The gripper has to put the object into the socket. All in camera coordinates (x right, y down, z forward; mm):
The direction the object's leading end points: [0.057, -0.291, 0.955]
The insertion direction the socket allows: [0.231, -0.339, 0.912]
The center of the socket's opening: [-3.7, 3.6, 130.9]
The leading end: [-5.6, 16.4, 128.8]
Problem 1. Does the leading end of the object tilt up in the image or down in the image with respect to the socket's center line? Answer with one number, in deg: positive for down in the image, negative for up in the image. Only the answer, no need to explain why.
3

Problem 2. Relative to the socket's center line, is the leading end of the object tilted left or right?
left

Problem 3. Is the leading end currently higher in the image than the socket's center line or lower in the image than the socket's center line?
lower

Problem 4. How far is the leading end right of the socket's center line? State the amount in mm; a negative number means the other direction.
-0.4
